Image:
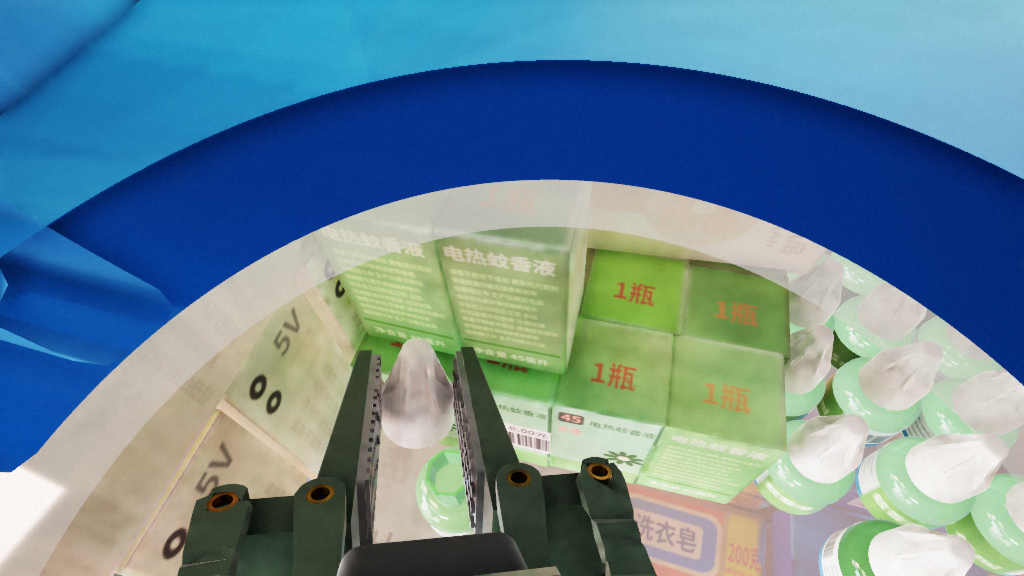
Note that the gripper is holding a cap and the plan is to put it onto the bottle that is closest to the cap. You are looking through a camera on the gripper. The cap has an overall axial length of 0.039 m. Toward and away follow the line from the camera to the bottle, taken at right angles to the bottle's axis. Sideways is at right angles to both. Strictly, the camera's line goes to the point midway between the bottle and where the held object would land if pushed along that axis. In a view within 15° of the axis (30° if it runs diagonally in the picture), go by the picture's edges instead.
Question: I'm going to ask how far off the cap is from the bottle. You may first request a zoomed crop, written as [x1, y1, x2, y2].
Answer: [310, 320, 530, 540]
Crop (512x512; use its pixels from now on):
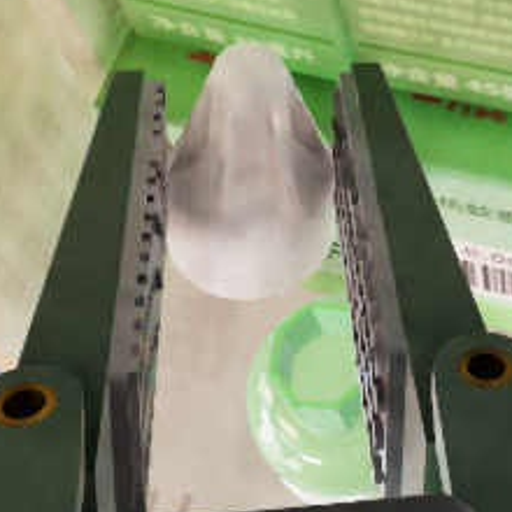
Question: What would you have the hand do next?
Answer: Swing the cap's top 15 degrees left and 9 degrees closer to the camera, pivoting on its leading end. Shift the cap 0.1 cm right and 0.8 cm closer to the camera. Then push it straight on.
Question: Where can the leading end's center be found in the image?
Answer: [251, 229]
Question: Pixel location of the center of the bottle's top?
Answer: [323, 355]
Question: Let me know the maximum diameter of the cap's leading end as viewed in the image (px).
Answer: 168 px
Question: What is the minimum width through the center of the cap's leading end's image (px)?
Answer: 135 px
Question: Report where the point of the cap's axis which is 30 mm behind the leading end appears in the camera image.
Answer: [249, 105]
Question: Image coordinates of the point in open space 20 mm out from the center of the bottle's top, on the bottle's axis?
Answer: [307, 323]
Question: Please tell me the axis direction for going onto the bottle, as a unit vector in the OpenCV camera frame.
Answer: [0.05, 0.56, 0.82]
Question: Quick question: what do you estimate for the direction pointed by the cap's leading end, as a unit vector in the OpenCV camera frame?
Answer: [-0.10, 0.76, 0.64]
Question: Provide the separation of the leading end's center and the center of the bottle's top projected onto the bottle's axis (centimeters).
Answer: 5.0 cm
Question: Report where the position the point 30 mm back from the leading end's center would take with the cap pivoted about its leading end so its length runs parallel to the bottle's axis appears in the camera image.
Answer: [211, 153]
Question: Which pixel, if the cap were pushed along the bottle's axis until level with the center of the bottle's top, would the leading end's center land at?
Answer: [299, 322]
